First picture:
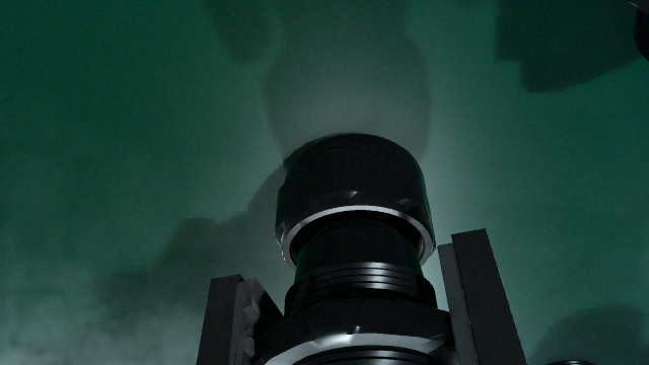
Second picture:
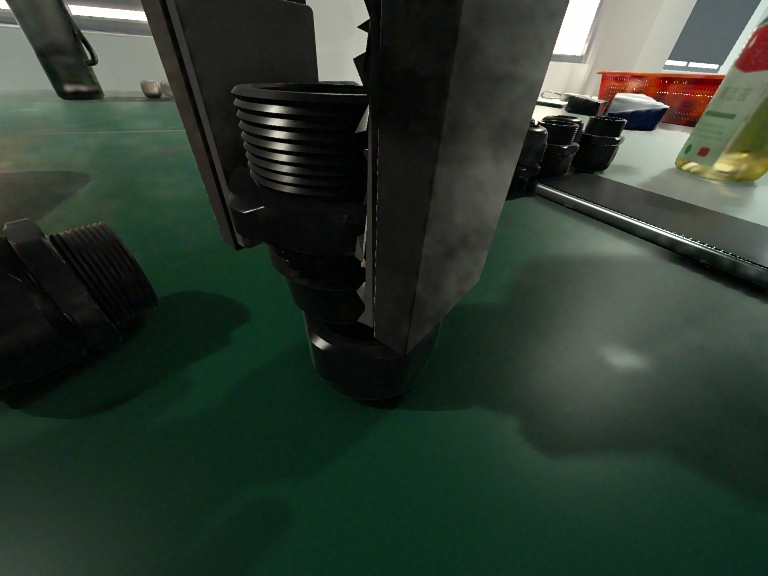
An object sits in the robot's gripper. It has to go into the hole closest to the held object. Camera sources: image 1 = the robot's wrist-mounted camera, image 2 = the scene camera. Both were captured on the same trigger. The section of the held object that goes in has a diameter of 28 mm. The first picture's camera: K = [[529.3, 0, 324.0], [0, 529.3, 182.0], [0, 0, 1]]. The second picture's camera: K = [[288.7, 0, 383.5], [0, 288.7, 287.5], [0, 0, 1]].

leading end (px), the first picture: (356, 244)
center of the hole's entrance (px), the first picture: (356, 251)
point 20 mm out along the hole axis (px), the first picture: (360, 325)
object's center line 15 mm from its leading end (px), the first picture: (359, 302)
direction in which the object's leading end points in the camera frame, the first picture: [-0.01, -0.75, 0.66]
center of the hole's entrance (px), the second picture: (371, 296)
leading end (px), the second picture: (346, 297)
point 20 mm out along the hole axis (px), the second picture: (372, 233)
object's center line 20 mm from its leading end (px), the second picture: (342, 227)
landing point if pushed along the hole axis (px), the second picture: (346, 308)
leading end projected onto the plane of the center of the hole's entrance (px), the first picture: (355, 231)

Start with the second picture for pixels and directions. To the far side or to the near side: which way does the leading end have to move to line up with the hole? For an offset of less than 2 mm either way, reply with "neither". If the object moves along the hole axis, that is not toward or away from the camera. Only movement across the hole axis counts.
far side

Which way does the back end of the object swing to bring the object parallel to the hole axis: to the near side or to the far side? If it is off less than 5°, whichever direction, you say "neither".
neither
